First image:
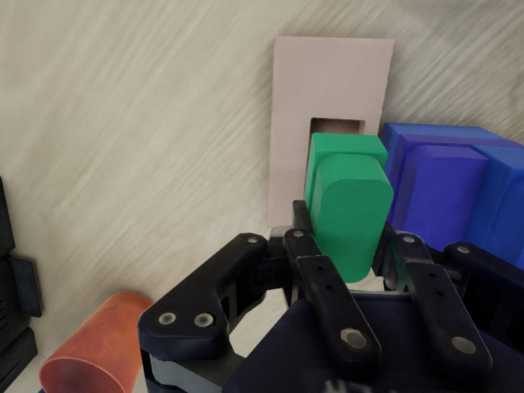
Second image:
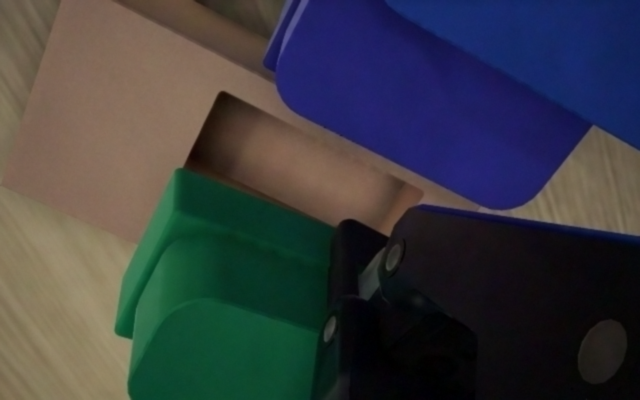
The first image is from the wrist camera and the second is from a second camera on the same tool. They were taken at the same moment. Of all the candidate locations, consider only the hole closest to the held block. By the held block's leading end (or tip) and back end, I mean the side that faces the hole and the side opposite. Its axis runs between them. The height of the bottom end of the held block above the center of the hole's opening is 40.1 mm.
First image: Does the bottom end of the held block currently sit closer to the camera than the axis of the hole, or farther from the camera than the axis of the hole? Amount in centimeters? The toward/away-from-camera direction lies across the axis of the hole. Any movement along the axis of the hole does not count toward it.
Closer, 0.32 cm

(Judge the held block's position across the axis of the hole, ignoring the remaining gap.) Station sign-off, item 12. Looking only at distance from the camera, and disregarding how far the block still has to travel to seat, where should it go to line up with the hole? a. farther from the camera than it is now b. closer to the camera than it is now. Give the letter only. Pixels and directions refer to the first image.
a

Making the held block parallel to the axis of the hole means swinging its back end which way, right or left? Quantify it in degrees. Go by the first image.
Left, 2°

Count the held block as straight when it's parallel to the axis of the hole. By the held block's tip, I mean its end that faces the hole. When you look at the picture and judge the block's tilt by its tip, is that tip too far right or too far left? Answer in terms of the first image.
The tip is too far left.

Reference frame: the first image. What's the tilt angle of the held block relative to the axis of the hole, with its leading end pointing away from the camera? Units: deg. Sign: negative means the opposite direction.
-11

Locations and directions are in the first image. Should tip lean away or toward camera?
away
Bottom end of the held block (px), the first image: [334, 188]
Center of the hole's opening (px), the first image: [331, 168]
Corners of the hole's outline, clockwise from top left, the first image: [310, 117], [365, 120], [350, 214], [302, 210]
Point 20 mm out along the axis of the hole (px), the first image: [334, 179]
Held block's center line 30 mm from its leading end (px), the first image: [344, 224]
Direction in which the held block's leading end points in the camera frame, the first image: [0.05, -0.57, 0.82]
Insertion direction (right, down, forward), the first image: [0.13, -0.41, 0.90]
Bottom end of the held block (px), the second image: [277, 271]
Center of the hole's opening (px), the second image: [299, 189]
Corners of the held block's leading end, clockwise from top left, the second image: [176, 165], [423, 261], [357, 355], [120, 281]
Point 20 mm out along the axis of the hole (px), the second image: [296, 225]
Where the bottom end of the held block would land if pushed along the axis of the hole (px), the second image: [288, 188]
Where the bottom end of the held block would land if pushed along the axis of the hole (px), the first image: [329, 164]
